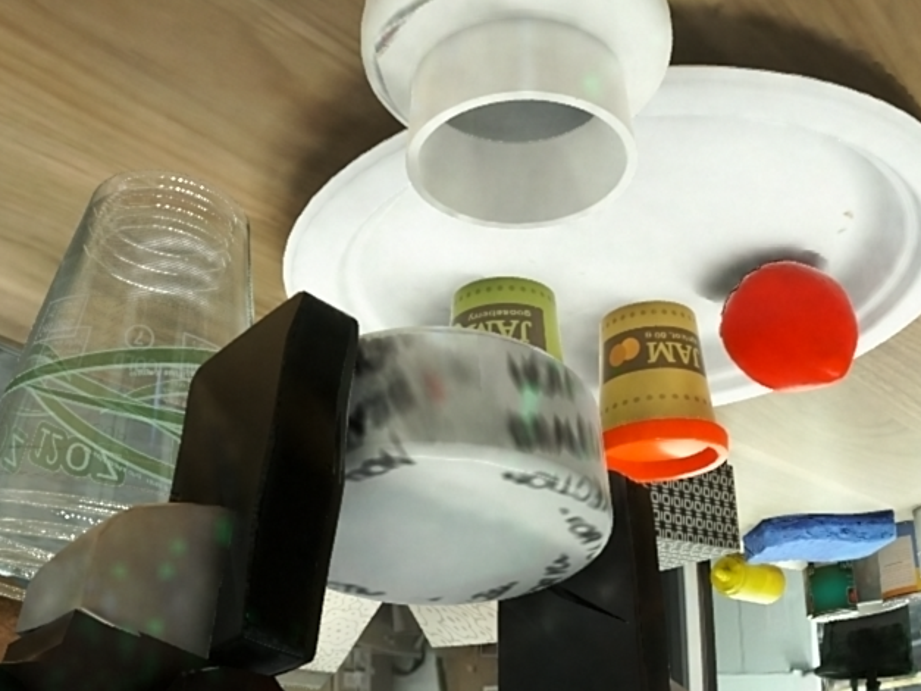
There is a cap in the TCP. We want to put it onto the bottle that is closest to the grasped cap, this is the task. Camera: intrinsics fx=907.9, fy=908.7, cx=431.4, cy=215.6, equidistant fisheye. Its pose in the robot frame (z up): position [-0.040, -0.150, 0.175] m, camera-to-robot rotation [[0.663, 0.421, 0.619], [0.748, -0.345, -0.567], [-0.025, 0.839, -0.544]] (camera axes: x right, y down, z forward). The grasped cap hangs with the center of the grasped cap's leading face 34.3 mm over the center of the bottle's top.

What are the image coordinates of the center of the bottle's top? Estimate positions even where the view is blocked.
[521, 168]
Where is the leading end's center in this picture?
[433, 421]
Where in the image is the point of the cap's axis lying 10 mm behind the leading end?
[433, 495]
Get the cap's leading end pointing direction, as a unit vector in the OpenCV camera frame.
[0.01, -0.70, 0.72]
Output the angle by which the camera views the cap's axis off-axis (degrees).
57.3
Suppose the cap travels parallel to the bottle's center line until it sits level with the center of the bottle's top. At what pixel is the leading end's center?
[439, 182]
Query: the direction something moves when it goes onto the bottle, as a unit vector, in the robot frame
[0.00, 0.00, -1.00]
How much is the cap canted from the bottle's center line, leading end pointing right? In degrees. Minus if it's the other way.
-1.3
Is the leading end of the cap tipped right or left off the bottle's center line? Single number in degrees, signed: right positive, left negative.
-1.3
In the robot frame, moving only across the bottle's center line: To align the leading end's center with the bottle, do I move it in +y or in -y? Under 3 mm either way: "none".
+y
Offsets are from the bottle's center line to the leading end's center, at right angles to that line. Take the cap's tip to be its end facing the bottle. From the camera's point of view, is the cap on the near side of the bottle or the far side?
The far side.
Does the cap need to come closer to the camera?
Yes.
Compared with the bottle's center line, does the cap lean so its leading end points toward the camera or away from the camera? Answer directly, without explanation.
Away
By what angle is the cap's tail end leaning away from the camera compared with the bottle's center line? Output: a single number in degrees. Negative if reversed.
-12.6
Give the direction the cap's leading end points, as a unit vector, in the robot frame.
[0.16, -0.15, -0.98]
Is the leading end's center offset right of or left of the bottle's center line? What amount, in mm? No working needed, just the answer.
11.1 mm left
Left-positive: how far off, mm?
11.1 mm
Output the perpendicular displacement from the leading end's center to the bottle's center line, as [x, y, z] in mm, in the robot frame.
[4.4, 10.7, 0.0]
